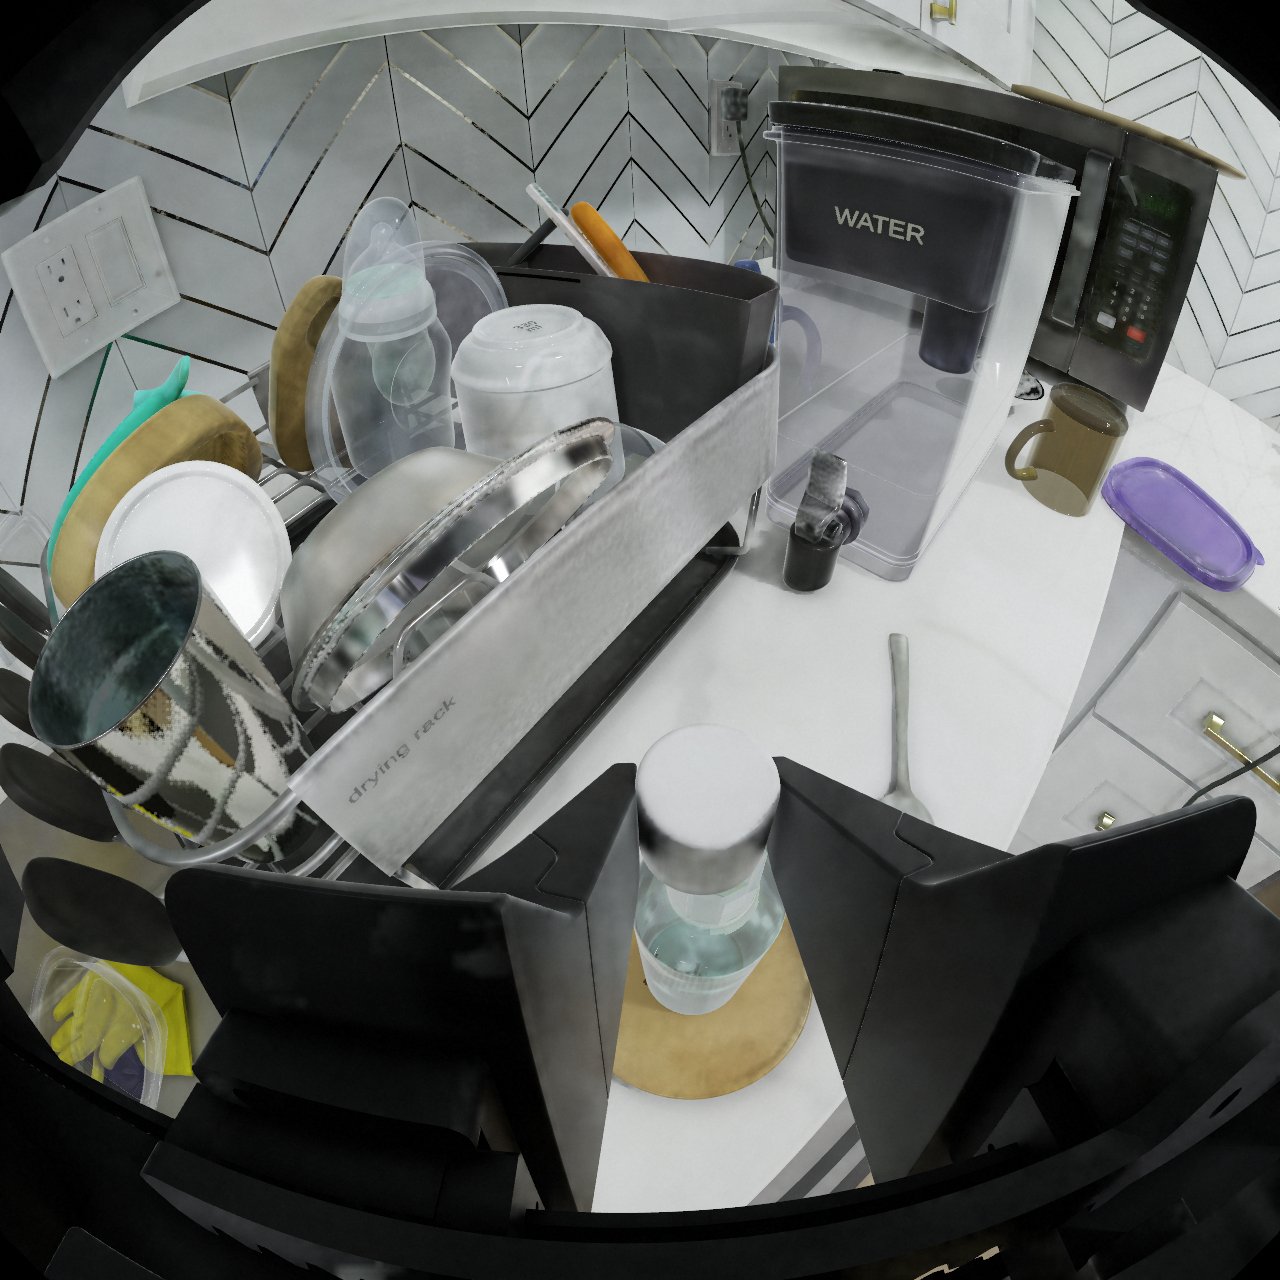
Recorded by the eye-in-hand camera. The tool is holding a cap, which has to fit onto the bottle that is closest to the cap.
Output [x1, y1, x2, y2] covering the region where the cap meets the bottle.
[560, 730, 820, 990]
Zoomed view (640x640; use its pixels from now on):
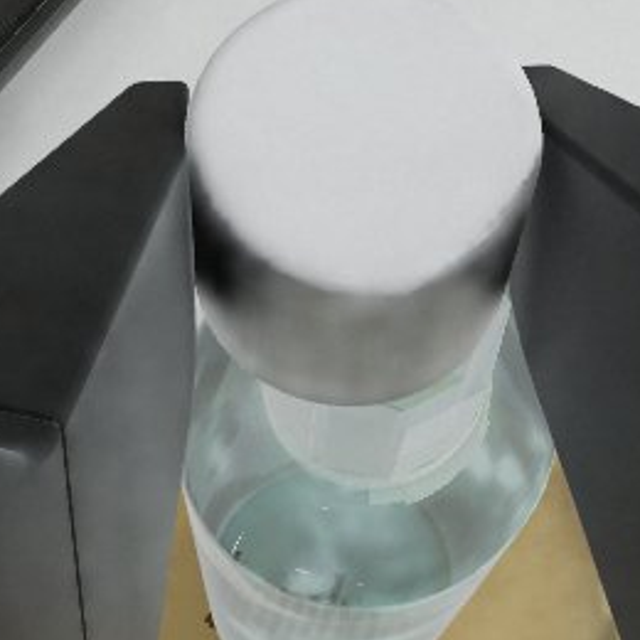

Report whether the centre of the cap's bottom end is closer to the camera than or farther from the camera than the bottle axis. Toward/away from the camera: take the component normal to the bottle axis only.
Farther

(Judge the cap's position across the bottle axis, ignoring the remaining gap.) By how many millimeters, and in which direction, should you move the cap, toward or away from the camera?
2 mm toward the camera

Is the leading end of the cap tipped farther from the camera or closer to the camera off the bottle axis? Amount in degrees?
3 degrees closer

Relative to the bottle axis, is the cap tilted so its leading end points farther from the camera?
No

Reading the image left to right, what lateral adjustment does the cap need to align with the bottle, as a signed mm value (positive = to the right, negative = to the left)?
+4 mm
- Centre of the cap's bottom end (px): [349, 263]
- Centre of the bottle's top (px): [393, 316]
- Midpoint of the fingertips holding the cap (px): [317, 145]
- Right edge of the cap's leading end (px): [503, 286]
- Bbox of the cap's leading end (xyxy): [193, 130, 503, 408]
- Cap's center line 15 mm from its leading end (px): [360, 168]
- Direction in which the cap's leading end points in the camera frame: [0.04, 0.69, 0.73]
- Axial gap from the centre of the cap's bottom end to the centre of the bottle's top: 3 mm
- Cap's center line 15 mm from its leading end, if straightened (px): [360, 181]
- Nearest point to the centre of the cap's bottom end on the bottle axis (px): [396, 301]
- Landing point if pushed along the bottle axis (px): [347, 280]
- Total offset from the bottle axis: 5 mm
